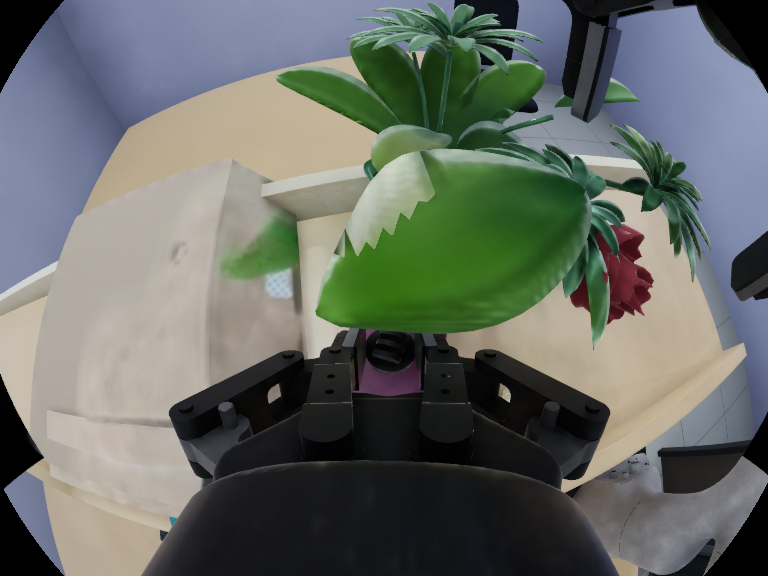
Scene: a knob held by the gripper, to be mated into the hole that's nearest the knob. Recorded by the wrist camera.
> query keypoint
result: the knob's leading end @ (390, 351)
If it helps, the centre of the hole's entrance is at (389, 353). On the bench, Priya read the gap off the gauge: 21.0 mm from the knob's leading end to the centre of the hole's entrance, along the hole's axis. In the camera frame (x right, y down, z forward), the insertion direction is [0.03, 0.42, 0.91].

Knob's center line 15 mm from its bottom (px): (390, 345)
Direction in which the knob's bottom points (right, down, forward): [0.03, 0.43, 0.90]
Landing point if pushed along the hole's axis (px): (390, 358)
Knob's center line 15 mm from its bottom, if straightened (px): (390, 346)
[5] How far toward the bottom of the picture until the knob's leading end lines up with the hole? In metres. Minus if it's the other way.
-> -0.0037
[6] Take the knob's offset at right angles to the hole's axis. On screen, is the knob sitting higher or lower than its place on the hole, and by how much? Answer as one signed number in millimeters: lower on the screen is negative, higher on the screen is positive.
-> -3.7 mm
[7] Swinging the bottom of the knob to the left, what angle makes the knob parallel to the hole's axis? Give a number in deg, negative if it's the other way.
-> 0
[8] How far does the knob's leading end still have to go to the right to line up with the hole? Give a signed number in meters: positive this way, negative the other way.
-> -0.0006
